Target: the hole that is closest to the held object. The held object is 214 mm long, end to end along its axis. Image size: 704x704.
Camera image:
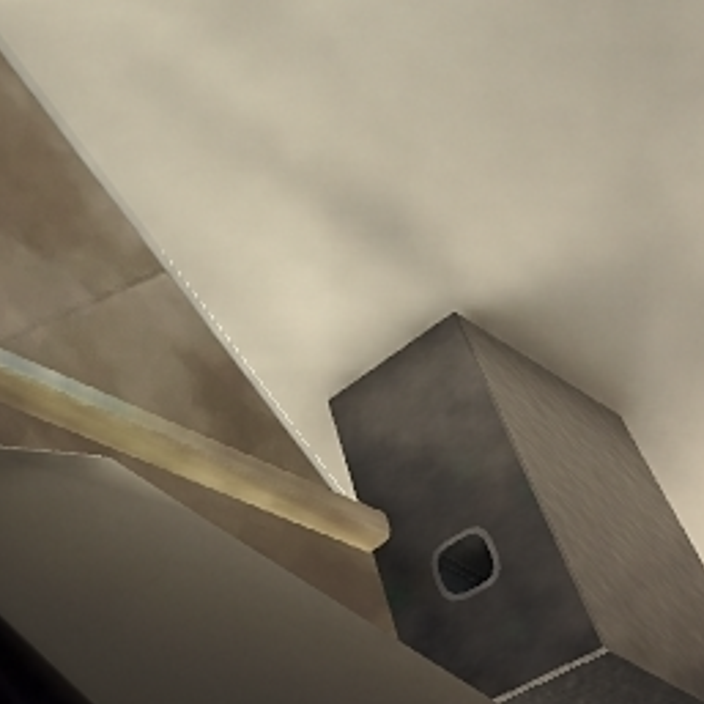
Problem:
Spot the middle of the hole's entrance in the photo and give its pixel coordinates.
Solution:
(464, 564)
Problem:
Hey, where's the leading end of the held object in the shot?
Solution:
(374, 531)
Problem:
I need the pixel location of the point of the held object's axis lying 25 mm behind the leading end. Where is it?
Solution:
(220, 465)
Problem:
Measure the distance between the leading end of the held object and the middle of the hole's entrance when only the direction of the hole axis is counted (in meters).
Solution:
0.0165
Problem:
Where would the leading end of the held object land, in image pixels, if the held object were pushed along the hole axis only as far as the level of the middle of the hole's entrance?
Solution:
(460, 578)
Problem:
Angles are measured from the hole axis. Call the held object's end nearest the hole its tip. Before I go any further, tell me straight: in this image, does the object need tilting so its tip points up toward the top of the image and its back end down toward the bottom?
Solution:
No
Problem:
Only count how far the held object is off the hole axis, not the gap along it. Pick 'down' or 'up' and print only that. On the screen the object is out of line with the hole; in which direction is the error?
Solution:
down
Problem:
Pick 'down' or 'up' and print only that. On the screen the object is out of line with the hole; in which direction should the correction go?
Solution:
up
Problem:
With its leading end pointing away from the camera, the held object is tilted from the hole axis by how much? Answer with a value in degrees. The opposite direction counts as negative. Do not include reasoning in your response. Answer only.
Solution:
-2.7
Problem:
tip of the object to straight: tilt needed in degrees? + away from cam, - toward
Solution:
+2.7°
